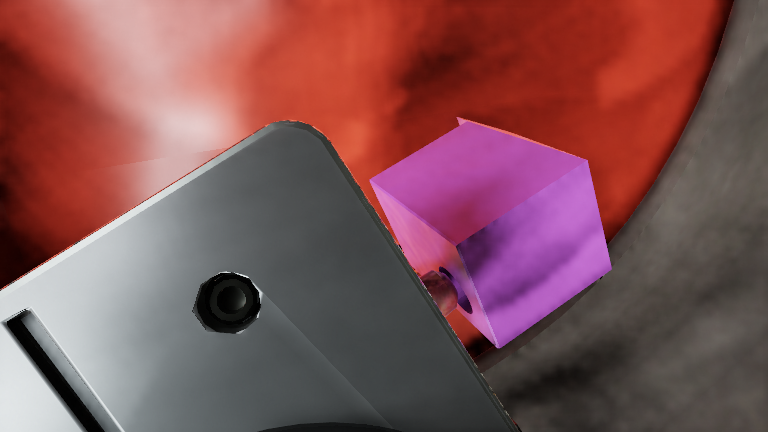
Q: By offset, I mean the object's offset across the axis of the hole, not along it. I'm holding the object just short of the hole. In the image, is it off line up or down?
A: up
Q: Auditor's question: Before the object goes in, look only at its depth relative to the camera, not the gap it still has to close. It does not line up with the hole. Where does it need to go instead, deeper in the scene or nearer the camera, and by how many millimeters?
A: Deeper in the scene, 2.1 mm
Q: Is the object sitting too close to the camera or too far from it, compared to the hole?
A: Too close
